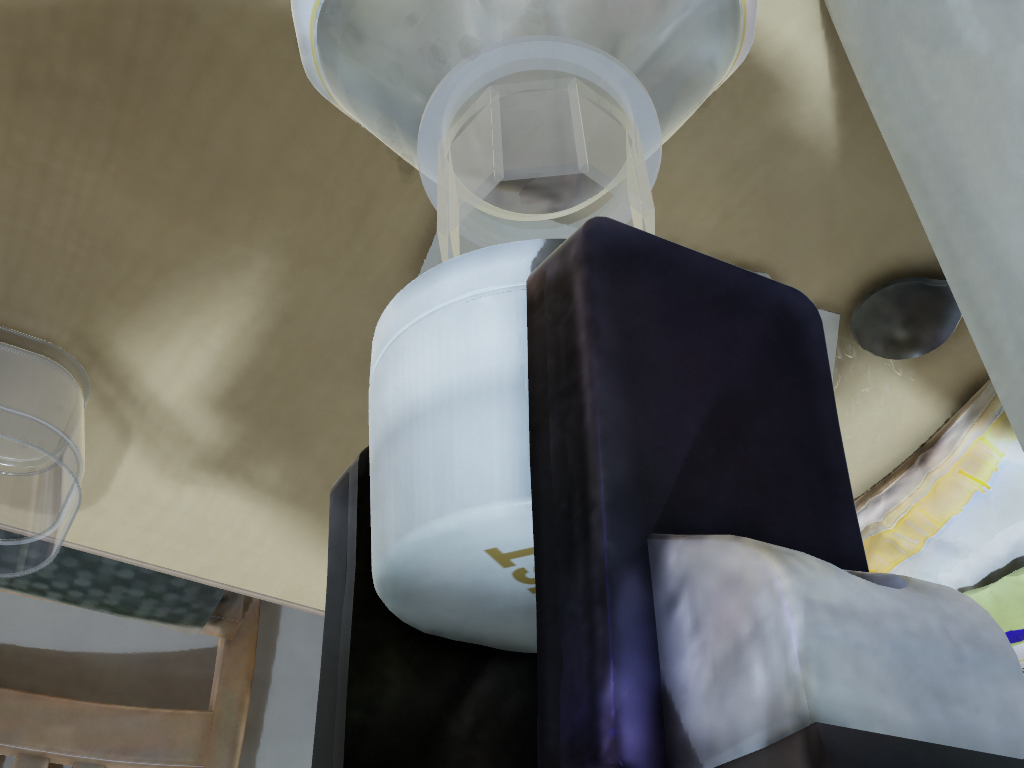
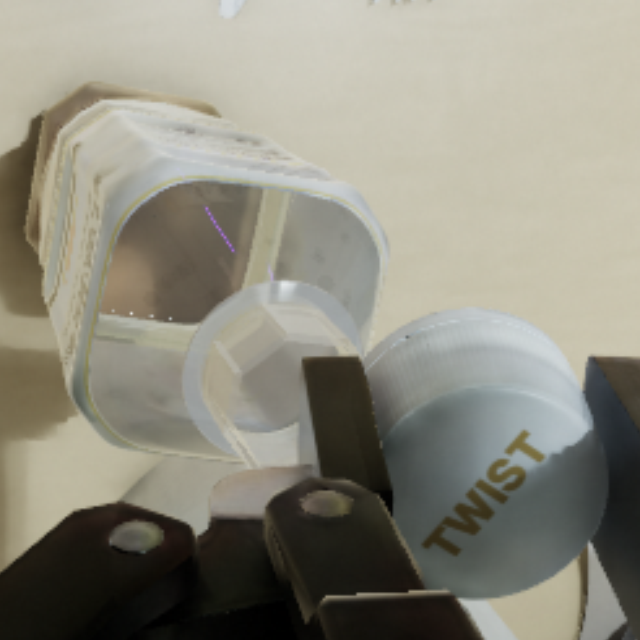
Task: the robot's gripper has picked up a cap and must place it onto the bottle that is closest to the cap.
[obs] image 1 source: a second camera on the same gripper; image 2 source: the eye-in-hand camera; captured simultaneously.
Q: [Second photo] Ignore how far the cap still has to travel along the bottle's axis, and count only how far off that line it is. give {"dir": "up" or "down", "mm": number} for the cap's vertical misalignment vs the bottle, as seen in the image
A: {"dir": "up", "mm": 10}
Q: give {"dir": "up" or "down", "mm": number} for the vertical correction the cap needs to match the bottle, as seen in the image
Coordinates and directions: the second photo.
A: {"dir": "down", "mm": 10}
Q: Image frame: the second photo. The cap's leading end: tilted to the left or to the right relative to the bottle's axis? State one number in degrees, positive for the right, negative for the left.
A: 11.2
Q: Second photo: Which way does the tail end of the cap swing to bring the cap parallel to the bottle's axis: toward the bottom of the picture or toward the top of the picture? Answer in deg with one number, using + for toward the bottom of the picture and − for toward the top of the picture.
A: -5.9
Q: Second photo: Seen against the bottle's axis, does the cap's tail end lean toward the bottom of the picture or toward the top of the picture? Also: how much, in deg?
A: Down, 5.9 deg
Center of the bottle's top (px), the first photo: (549, 255)
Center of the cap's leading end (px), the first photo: (548, 357)
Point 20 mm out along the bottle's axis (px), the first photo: (561, 375)
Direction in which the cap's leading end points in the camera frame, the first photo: [-0.03, -0.84, 0.54]
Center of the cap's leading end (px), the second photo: (457, 417)
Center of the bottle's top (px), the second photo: (304, 411)
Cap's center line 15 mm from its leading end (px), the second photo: (477, 470)
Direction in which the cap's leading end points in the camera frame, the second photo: [0.02, -0.36, 0.93]
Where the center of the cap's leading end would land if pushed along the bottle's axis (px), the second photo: (379, 346)
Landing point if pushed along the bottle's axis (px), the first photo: (529, 142)
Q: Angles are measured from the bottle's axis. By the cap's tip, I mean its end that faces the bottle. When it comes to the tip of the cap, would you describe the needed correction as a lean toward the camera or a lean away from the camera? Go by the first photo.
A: Away
